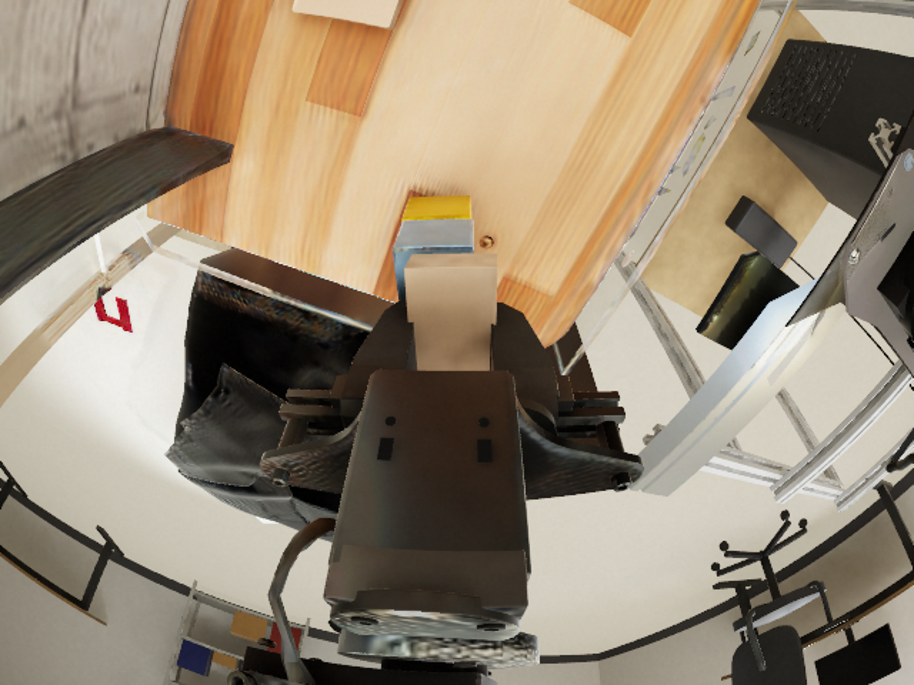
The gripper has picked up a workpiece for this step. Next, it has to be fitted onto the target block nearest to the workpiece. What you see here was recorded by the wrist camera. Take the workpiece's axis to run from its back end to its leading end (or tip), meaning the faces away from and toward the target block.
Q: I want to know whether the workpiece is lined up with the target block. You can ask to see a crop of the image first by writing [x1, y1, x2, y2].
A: [240, 210, 530, 500]
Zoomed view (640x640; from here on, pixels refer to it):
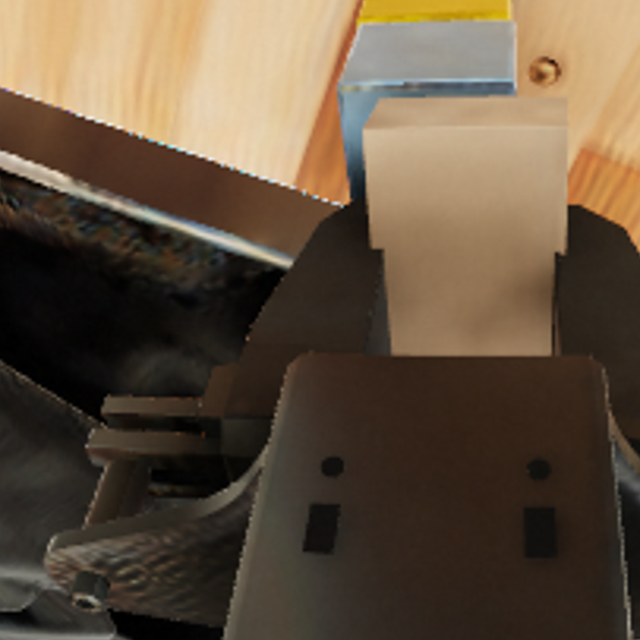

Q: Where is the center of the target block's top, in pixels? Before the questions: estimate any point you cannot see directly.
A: (435, 240)

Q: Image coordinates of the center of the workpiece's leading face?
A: (476, 267)

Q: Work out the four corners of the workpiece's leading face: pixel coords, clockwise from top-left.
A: (379, 96), (568, 95), (558, 411), (400, 409)

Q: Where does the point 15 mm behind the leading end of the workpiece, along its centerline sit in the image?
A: (472, 313)

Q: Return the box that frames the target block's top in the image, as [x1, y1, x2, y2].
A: [332, 79, 520, 369]

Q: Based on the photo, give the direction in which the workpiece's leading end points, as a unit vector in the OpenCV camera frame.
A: [0.04, -0.50, 0.87]

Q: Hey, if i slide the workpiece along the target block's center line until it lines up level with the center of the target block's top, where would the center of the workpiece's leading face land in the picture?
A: (477, 243)

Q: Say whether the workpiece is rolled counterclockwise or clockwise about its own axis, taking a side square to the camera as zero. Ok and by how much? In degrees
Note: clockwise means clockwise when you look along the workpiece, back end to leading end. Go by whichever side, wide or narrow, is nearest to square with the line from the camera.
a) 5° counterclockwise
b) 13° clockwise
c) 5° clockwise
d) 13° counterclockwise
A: a

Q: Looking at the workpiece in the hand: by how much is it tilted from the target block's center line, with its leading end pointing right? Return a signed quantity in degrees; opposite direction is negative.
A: +1

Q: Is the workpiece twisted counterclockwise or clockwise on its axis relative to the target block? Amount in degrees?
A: Clockwise, 1°

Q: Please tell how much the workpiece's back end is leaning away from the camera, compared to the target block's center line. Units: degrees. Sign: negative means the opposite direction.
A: -8

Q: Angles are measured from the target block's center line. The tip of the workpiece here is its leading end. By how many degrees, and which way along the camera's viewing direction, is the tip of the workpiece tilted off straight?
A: 8° away from the camera
